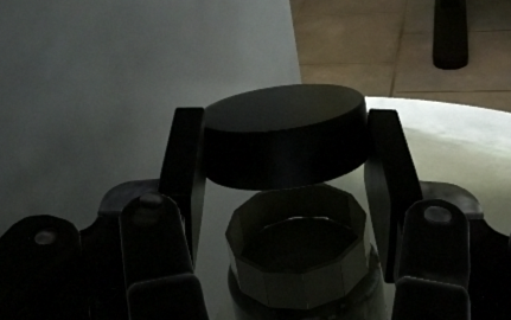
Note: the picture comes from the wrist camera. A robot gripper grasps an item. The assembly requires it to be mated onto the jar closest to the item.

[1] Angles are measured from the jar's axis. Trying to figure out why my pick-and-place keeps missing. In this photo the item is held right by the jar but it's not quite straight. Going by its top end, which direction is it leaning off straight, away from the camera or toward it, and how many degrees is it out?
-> Away from the camera, 14°

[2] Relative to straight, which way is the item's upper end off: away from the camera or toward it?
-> Its upper end is off away from the camera.

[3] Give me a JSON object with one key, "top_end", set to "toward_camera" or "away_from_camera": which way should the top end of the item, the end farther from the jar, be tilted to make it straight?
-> {"top_end": "toward_camera"}
